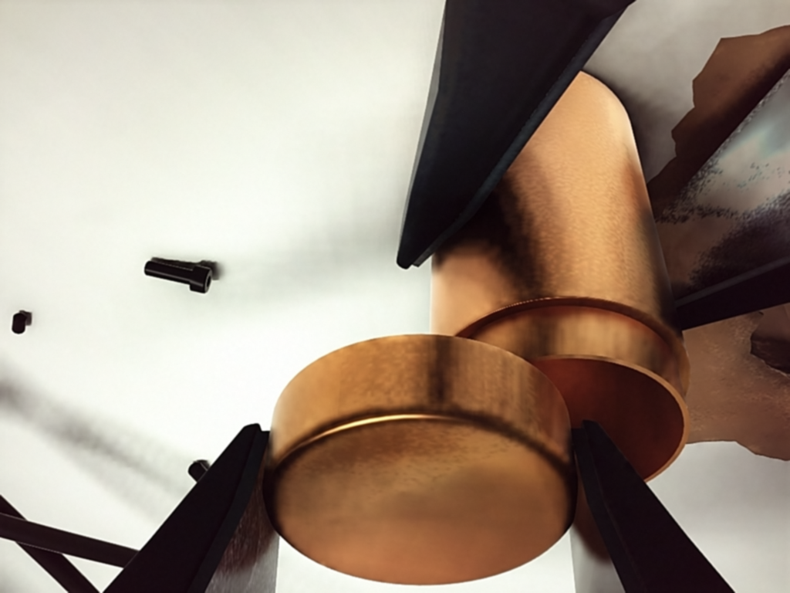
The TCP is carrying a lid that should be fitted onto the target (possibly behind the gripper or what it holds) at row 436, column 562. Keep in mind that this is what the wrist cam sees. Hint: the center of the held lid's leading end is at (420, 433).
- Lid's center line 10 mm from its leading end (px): (419, 510)
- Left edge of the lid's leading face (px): (274, 439)
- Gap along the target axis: 6.1 mm
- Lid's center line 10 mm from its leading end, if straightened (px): (417, 510)
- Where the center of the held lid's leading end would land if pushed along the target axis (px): (421, 390)

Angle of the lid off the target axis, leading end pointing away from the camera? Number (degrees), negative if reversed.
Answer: 0

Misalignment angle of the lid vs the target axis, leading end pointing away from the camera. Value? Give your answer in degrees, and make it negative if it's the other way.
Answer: 0

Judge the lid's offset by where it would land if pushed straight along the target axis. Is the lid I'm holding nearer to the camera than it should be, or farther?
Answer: It's nearer than it should be.
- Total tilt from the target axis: 1 deg
